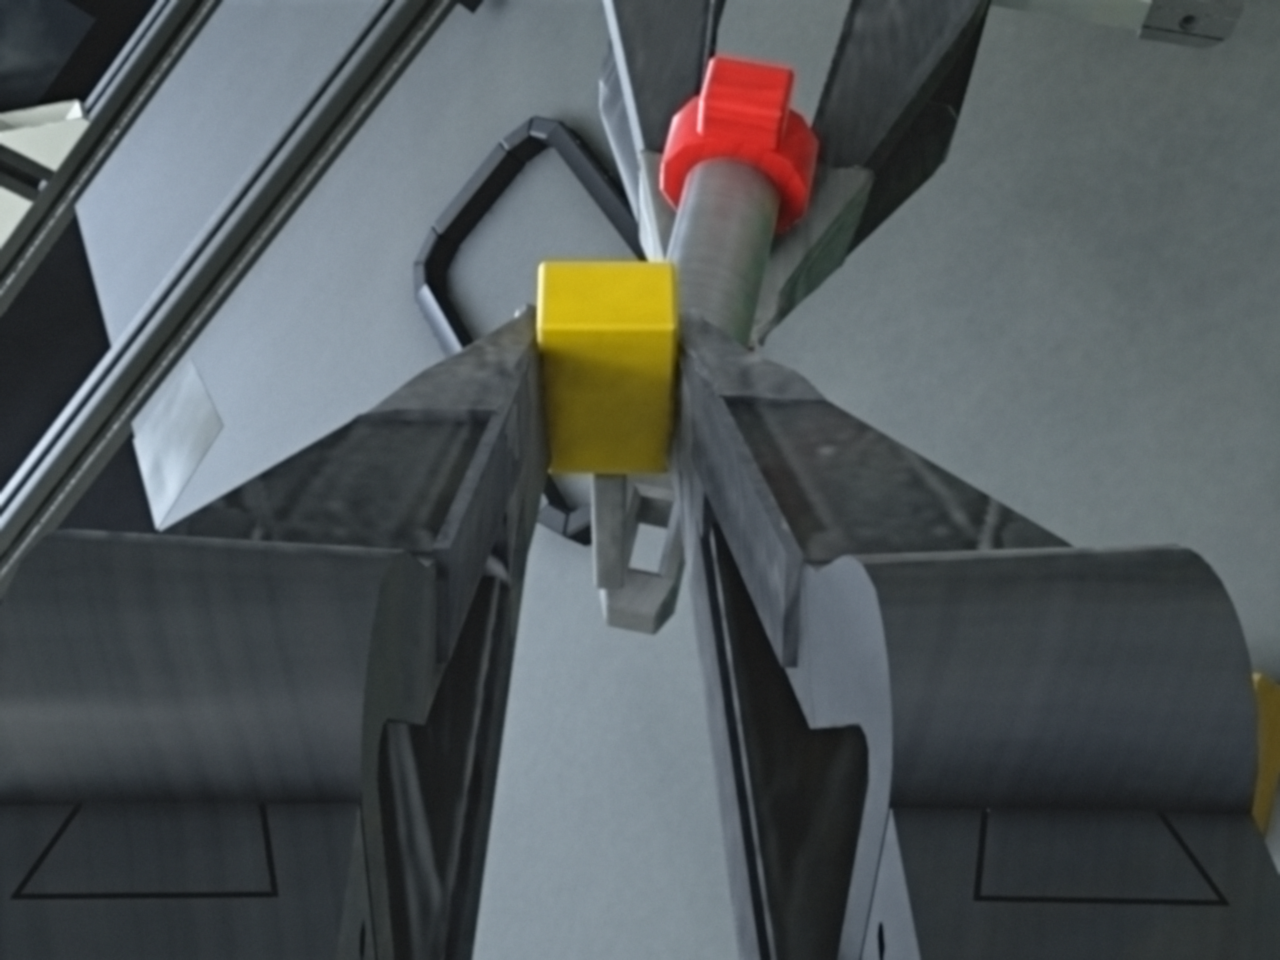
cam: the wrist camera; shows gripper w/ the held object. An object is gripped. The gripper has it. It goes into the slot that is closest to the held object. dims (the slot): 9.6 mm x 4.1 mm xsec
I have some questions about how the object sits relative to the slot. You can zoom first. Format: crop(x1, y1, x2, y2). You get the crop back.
crop(380, 350, 770, 740)
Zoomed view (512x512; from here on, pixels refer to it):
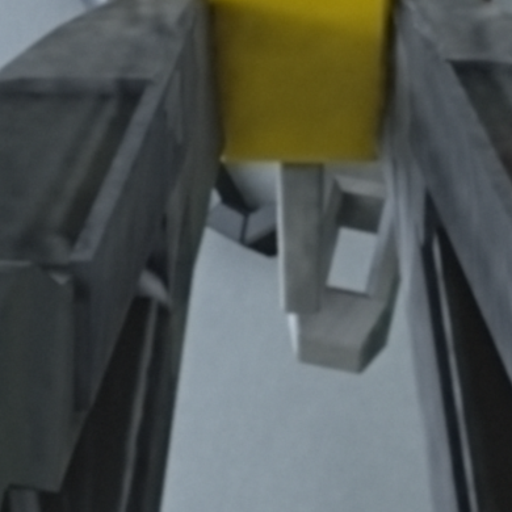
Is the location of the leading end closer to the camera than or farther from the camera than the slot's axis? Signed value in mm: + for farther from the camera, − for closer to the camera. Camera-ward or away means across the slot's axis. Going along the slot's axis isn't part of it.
-7
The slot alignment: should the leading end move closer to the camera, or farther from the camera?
Farther
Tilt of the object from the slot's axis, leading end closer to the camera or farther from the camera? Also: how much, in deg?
5° closer
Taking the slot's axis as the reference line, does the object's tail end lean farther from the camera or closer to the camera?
Farther
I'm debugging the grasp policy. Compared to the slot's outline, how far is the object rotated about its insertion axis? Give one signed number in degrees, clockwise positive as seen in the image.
-13°
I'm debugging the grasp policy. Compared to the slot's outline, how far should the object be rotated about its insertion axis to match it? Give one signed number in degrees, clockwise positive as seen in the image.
13°
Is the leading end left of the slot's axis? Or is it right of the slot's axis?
Left
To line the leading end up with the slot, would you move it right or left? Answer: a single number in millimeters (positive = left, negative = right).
-4
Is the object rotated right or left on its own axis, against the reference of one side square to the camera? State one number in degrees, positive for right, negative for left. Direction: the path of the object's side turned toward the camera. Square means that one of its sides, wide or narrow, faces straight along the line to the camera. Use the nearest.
-1
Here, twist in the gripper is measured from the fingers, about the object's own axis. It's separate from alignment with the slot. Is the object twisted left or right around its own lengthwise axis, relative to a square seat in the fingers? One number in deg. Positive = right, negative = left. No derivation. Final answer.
0
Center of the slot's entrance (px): (353, 236)
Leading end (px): (302, 296)
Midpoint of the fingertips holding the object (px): (304, 49)
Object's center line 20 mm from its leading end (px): (301, 164)
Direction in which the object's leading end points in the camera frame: [-0.01, 0.56, 0.83]
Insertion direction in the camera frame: [-0.02, 0.49, 0.87]
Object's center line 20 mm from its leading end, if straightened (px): (302, 182)
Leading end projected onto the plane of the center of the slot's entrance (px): (302, 304)
